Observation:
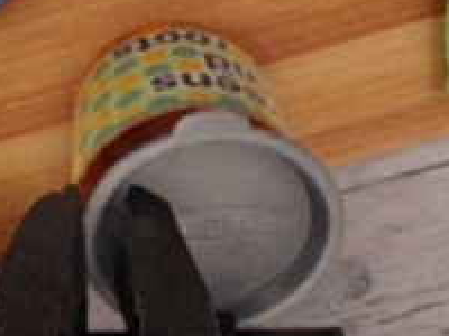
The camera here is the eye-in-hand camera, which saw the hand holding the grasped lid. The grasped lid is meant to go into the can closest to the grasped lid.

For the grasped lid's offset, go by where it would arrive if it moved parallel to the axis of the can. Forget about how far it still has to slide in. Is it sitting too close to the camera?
Yes
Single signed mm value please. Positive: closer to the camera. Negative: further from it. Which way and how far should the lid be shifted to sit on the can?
-1.3
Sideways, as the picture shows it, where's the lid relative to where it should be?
Too far right
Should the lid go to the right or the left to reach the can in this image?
The left
